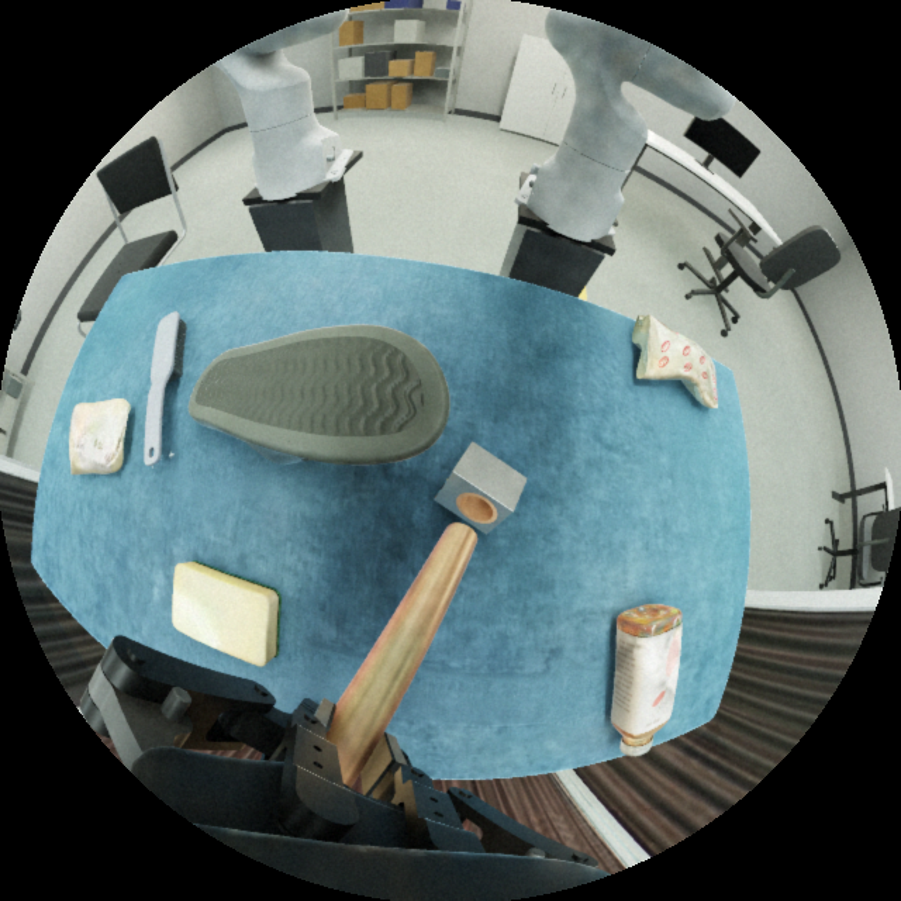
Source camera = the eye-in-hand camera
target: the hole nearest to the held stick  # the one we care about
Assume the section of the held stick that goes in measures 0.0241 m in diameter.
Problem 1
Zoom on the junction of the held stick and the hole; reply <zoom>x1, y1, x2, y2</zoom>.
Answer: <zoom>350, 440, 550, 640</zoom>
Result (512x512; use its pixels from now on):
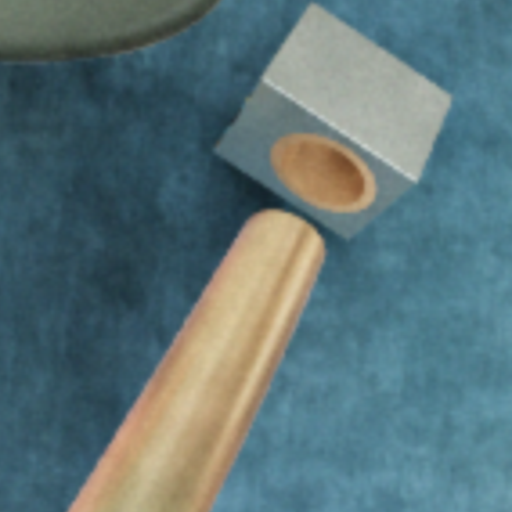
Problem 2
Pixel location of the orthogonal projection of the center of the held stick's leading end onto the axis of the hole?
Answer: (281, 249)
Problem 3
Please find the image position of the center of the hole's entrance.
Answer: (322, 174)
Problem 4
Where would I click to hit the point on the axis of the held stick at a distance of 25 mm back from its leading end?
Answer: (250, 308)
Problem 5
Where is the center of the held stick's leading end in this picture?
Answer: (284, 242)
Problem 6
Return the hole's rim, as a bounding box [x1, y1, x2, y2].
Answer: [281, 141, 365, 205]
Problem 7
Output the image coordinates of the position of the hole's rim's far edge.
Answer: (310, 197)
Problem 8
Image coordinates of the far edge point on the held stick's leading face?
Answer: (271, 266)
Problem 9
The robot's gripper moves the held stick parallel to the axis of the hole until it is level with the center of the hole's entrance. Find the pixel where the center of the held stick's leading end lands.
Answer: (326, 166)
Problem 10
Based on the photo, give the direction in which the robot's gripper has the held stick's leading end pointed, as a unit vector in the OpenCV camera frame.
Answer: [0.36, -0.46, 0.81]
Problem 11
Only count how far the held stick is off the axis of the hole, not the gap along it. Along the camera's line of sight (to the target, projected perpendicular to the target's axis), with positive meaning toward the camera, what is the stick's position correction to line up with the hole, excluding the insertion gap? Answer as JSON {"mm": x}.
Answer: {"mm": -5}
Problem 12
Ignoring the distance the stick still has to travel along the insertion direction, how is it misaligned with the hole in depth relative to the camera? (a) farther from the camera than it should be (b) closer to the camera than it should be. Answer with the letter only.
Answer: b
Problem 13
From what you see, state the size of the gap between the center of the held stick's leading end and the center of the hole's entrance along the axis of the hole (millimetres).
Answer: 29 mm
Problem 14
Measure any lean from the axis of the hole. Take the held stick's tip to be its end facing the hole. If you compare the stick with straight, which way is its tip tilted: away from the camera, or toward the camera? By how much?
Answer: Away from the camera, 12 degrees
